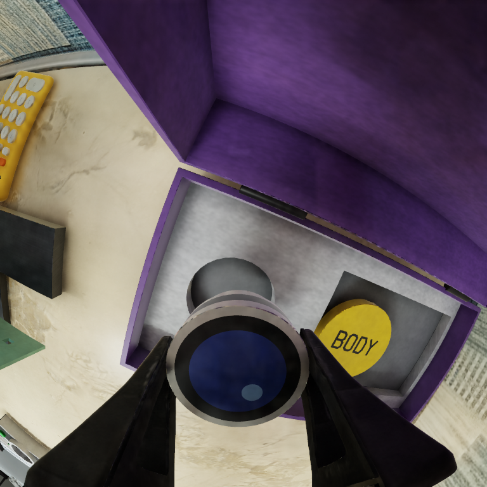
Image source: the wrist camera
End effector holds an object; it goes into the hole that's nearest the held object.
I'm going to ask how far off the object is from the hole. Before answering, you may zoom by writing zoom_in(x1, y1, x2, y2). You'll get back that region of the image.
zoom_in(120, 180, 380, 440)
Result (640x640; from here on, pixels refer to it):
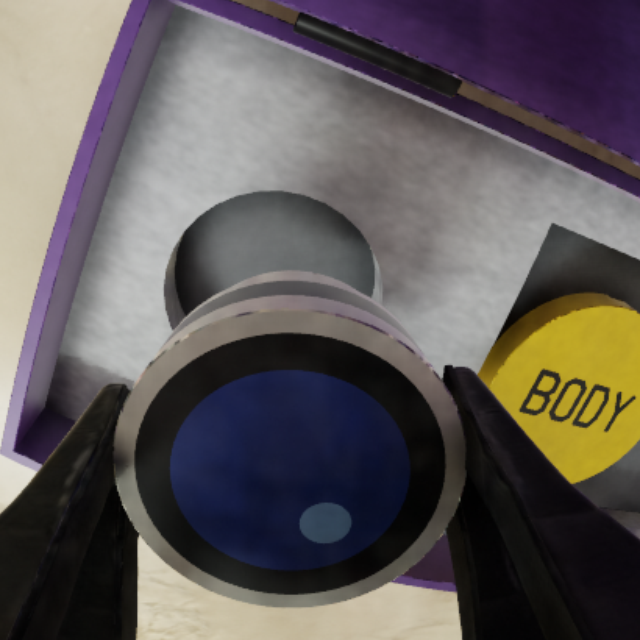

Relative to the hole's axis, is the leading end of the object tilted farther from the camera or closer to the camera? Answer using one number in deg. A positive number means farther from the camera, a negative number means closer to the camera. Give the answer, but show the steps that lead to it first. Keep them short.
Leading end at (291, 377)
30 mm back along its center line: (290, 434)
If it were straight, that would be at (291, 456)
The difference has a component of 20.6 px closer to the camera
At about 4.49 px/mm, that's 20.6 / 4.49 = 4.6 mm
Its back end leans asin(4.6 / 30) = 9° that way, so its leading end points farther from the camera
=> 9

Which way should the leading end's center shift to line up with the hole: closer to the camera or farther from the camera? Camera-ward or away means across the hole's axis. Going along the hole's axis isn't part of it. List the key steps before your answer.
Leading end at (291, 377), hole at (272, 299)
Gap along the axis ≈ 28.2 mm
Pushed straight in, it lands at (291, 326)
Its miss has a component of 27.1 px farther from the camera
Scale that way ≈ 3.48 px/mm
Offset = 27.1 / 3.48 = 7.8 mm
=> Closer
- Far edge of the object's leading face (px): (287, 472)
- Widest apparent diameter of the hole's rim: 219 px
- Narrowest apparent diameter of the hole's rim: 202 px
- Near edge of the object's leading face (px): (296, 270)
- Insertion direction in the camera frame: [-0.02, -0.13, 0.99]
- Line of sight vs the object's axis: 20 deg
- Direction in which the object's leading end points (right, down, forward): [-0.01, 0.02, 1.00]
